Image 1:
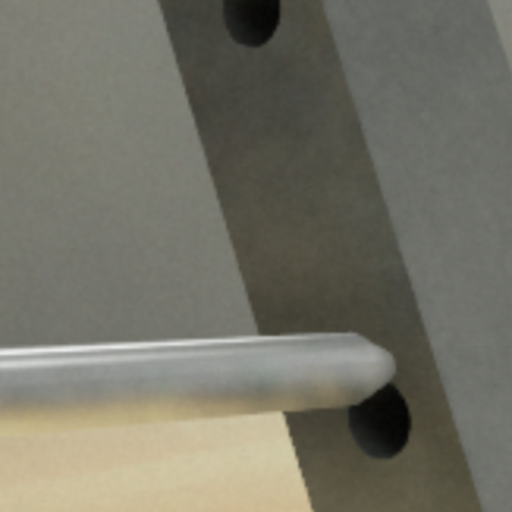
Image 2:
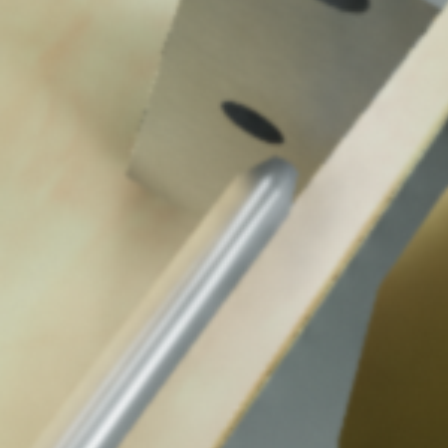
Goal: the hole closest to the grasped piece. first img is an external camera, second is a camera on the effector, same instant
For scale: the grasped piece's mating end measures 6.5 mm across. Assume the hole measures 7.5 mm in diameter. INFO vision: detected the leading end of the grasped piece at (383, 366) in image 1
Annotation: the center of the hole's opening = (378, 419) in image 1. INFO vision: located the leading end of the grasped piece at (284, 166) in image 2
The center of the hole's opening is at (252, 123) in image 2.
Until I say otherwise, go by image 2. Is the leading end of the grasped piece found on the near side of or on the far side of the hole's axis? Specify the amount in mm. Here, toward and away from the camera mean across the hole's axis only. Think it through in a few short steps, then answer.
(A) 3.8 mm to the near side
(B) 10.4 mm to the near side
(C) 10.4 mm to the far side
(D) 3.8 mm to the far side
Image 2: leading end at (284, 166), hole at (252, 123)
Image 1: leading end at (383, 366), hole at (378, 419)
Let g be the gap along the axis, d the offset away from image 2's camera, and s the offset to the right in image 2
s ≈ 5.1 mm
In image 2 it looks 1.9 mm out along the axis: 0.95 g + 0.31 d = 1.9
In image 1 it looks -4.5 mm across the axis (down is positive): 0.99 d - 0.14 s = -4.5
Solving: g = 3.2 mm, d = -3.8 mm
=> A
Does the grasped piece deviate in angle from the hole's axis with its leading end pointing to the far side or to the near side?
far side
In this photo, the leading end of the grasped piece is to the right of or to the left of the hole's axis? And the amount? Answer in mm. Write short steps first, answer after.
Leading end at (284, 166), hole at (252, 123)
Gap along the axis ≈ 3.3 mm
Pushed straight in, it lands at (301, 139)
Its miss has a component of 50.6 px right
Scale that way ≈ 9.87 px/mm
Offset = 50.6 / 9.87 = 5.1 mm
=> right, 5.1 mm
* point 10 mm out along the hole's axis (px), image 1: (304, 434)
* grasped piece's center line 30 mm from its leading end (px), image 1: (96, 384)
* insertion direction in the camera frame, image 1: [0.60, -0.09, 0.79]
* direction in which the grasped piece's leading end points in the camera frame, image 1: [0.68, -0.03, 0.73]
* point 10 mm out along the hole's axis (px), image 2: (201, 201)
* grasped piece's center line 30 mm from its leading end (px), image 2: (108, 401)
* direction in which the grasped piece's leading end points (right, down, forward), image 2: [0.60, -0.73, 0.32]
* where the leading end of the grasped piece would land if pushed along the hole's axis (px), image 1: (406, 363)
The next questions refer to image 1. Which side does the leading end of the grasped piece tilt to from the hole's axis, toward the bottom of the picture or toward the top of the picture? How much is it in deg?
down, 4 deg
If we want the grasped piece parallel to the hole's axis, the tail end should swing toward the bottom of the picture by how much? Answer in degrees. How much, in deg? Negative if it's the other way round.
4
